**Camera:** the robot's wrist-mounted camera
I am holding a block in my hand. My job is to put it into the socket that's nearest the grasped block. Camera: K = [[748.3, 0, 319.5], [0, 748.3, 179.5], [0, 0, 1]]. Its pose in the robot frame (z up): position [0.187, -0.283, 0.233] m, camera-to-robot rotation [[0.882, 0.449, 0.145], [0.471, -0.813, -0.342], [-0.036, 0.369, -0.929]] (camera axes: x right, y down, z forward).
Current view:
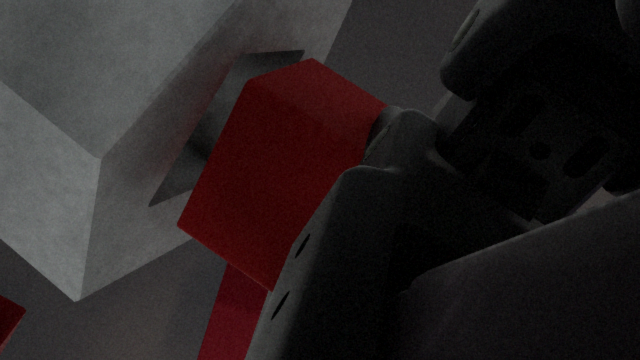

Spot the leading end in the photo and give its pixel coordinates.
[247, 137]
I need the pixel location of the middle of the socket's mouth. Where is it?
[231, 123]
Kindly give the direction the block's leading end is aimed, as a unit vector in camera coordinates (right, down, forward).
[-0.83, -0.54, 0.15]
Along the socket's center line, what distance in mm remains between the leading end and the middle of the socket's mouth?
5.2 mm
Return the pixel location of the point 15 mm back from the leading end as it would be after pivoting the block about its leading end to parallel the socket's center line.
[309, 185]
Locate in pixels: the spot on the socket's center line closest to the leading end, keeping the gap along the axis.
[252, 139]
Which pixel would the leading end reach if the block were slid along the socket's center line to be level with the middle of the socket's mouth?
[226, 120]
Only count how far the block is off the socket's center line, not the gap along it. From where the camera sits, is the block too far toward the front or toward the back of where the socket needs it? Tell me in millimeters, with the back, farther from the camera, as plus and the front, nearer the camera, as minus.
-4.1 mm
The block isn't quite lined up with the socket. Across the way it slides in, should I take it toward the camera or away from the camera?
away
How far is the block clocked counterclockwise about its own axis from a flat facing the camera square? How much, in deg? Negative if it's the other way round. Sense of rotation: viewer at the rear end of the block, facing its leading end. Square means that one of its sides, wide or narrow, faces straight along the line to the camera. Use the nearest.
24
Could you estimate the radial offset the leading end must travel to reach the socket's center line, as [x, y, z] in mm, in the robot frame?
[1.2, -1.3, -3.8]
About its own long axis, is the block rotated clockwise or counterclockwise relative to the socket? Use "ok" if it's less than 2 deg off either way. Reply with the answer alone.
Counterclockwise
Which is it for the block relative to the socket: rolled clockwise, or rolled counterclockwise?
Counterclockwise
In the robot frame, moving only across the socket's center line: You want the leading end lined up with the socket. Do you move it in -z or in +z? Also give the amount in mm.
-z, 3.8 mm
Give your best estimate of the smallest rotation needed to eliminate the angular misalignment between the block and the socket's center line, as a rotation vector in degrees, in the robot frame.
[1, -1, -4]
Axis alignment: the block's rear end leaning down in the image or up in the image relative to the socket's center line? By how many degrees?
Up, 4 deg
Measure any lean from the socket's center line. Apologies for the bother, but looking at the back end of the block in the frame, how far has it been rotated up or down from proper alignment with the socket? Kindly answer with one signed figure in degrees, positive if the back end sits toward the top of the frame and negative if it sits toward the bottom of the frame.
+4°
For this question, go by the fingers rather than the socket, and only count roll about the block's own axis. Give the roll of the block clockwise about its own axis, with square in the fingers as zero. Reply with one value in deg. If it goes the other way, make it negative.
-9
